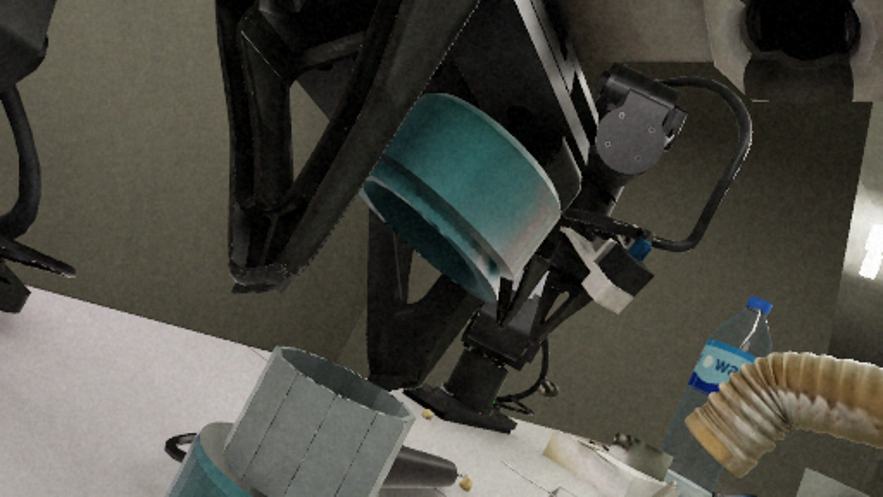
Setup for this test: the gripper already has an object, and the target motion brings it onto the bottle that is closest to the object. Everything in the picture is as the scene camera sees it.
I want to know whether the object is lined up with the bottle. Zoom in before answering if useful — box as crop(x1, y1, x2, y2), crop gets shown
crop(190, 0, 620, 430)
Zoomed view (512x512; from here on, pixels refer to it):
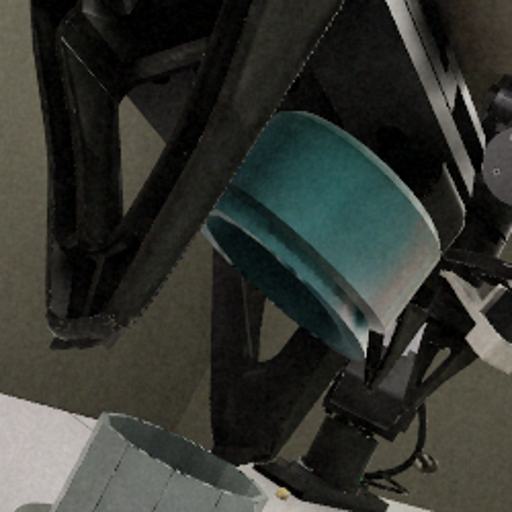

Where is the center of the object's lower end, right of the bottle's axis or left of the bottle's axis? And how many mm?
0.6 mm left

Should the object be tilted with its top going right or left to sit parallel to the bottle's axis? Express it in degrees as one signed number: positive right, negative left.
-15

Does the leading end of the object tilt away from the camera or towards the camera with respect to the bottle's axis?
Towards

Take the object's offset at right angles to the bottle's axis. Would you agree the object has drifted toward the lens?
No

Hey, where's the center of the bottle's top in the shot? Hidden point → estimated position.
(185, 455)

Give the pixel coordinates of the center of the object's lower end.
(272, 281)

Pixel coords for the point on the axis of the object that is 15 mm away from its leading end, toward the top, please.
(327, 222)

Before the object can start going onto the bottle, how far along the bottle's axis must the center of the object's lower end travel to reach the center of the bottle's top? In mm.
32.9 mm

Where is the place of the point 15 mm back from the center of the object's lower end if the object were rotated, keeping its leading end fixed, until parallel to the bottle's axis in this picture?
(310, 207)

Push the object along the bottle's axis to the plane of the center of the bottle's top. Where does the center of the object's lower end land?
(185, 448)
